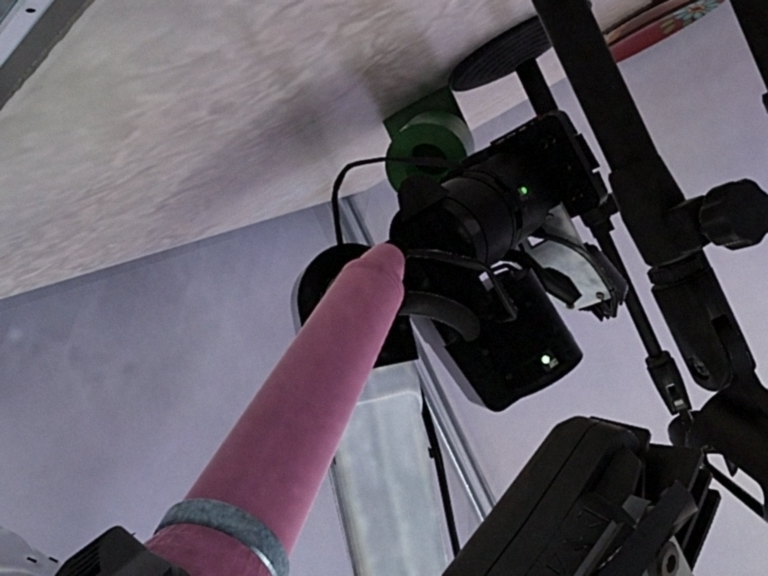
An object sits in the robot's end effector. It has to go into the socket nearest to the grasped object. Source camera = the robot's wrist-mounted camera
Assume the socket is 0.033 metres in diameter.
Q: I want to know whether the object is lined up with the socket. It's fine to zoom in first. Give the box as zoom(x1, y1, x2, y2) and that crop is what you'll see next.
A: zoom(200, 0, 610, 410)
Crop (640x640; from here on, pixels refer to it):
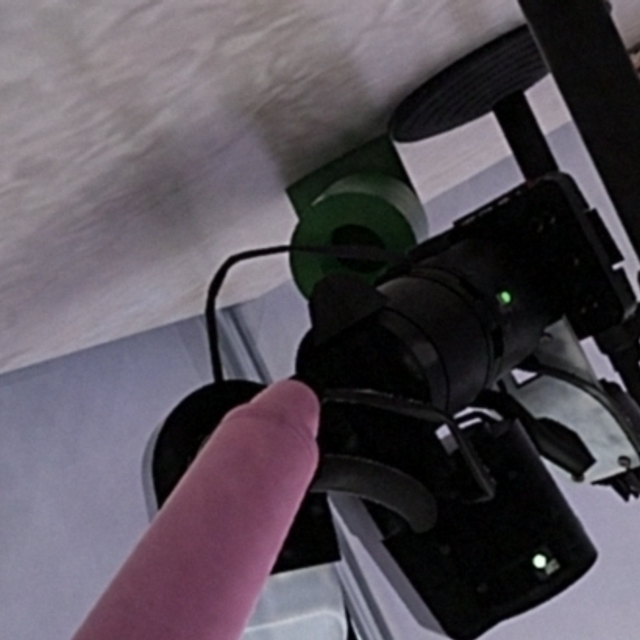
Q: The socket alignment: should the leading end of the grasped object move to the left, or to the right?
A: Left
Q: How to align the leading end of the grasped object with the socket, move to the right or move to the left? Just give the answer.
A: Left
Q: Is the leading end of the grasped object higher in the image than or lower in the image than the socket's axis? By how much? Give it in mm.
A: 4.5 mm higher
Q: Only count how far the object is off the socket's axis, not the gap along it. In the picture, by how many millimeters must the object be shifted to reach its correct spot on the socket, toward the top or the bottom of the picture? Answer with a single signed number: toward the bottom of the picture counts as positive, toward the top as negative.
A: +4.5 mm
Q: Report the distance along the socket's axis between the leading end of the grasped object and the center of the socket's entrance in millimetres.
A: Can't tell exactly at this size: roughly 176 to 229 mm. A closer look would help.
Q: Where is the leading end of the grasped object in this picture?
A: (292, 402)
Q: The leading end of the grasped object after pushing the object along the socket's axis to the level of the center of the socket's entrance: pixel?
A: (378, 250)
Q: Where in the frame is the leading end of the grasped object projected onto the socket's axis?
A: (252, 413)
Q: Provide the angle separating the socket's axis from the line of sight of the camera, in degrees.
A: 15
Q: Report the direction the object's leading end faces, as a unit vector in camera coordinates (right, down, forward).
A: [0.27, -0.52, 0.82]
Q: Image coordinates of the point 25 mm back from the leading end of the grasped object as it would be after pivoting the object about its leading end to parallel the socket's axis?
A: (275, 433)
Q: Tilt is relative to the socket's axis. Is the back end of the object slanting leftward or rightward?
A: It slants leftward.
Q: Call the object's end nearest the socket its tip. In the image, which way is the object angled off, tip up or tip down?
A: Tip up
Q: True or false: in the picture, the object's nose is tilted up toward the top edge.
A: True
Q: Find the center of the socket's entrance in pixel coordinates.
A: (352, 258)
